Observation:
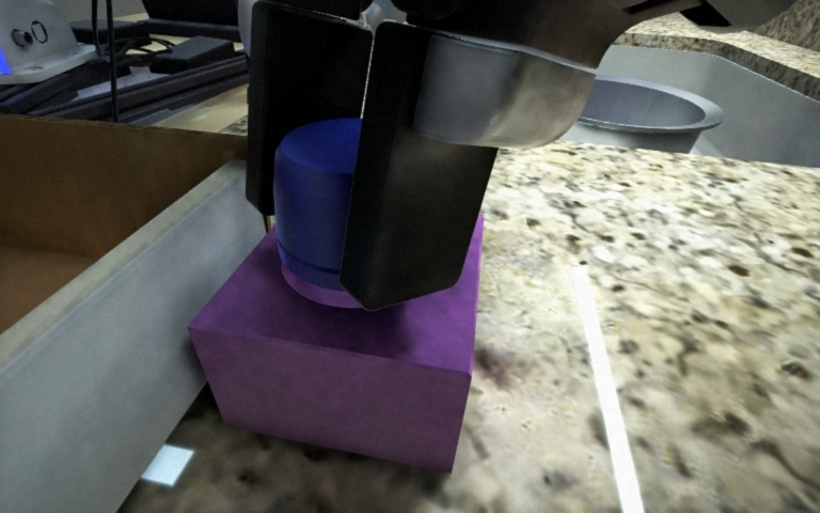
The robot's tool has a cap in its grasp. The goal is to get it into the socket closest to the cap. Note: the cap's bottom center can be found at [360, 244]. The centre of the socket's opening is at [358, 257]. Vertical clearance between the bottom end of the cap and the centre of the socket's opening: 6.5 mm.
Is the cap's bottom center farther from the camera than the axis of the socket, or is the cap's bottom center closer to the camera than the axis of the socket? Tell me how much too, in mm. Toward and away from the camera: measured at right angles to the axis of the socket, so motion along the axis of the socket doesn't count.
4.4 mm closer

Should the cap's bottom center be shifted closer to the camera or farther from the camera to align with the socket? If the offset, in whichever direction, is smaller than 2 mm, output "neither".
farther
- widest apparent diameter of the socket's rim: 151 px
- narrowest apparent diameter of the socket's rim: 88 px
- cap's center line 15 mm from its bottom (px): [357, 176]
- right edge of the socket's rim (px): [431, 254]
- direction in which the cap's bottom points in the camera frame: [-0.04, 0.80, 0.60]
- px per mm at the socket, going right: 4.6
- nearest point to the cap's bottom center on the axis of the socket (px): [357, 232]
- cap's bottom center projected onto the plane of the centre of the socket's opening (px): [361, 269]
